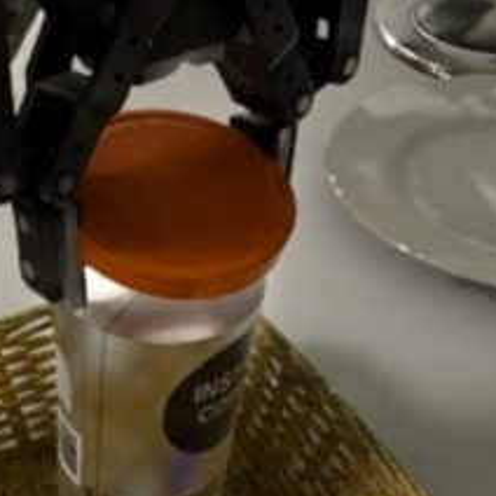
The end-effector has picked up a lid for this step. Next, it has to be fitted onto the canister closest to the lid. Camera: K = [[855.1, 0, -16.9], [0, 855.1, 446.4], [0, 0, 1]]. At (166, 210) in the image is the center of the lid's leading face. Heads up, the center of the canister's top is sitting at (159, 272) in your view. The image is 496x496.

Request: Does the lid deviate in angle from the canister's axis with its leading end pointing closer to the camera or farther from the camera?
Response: farther

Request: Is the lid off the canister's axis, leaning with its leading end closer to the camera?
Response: no

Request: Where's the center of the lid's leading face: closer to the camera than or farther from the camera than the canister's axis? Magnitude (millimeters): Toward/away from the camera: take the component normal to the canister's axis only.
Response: 6.1 mm closer

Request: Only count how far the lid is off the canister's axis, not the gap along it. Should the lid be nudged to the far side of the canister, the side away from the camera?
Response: Yes

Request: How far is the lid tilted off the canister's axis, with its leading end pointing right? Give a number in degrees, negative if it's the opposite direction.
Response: -9.6

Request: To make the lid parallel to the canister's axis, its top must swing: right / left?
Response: left
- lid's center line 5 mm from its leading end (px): (170, 198)
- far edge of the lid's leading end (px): (176, 135)
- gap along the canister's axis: 29.5 mm
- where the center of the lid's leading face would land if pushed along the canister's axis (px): (159, 283)
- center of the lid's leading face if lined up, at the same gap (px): (166, 199)
